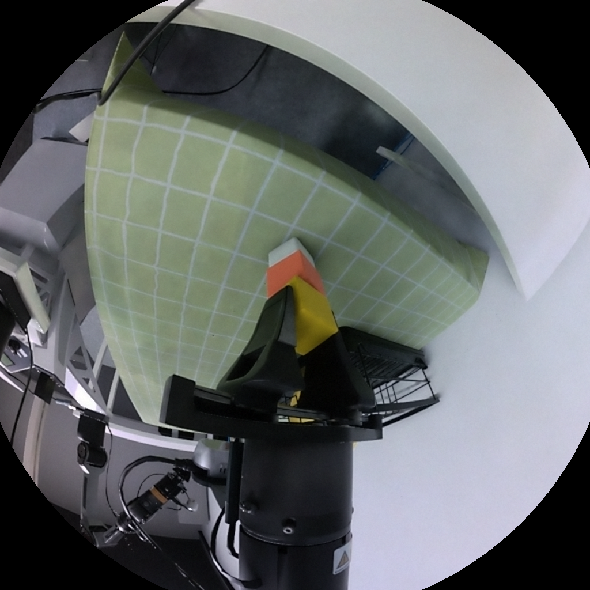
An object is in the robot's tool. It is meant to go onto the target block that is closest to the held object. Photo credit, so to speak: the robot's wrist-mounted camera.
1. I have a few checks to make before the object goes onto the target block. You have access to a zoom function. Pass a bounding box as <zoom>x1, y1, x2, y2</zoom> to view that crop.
<zoom>220, 230, 350, 360</zoom>
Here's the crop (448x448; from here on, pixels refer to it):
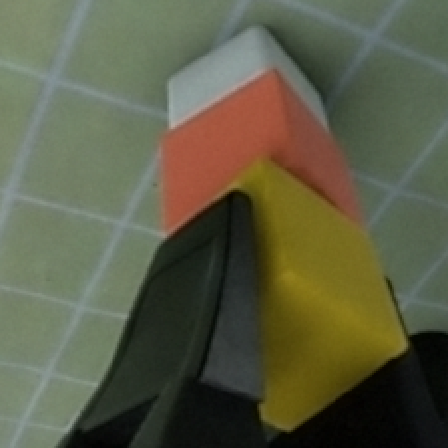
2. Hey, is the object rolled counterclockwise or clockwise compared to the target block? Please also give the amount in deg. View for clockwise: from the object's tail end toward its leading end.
12.0° counterclockwise
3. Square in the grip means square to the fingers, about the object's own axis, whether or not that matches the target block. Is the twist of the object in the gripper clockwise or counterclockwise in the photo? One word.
clockwise
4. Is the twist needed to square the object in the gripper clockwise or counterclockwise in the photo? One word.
counterclockwise
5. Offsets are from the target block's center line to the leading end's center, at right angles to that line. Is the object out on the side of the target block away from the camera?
No
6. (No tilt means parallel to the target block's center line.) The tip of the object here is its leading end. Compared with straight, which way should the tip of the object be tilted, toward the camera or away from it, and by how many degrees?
Toward the camera, 5.9°
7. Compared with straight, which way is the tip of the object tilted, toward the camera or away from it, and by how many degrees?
Away from the camera, 5.9°
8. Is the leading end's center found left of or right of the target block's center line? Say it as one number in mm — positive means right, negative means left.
-1.6
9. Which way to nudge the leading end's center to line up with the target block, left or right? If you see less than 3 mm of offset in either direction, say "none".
none
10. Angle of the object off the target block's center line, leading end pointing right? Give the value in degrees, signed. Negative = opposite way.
-1.4
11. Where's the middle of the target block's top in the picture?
(271, 241)
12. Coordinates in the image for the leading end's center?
(264, 242)
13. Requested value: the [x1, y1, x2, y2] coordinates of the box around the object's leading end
[155, 152, 370, 316]
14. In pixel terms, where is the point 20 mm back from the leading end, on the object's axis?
(277, 306)
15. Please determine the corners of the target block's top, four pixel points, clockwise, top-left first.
(161, 235), (297, 159), (373, 247), (249, 309)
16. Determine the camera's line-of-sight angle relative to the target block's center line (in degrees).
47.6
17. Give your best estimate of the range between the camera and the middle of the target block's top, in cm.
17.4 cm
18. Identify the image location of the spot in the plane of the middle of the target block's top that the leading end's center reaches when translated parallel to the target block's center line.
(262, 231)
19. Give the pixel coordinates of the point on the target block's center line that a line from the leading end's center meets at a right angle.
(272, 252)
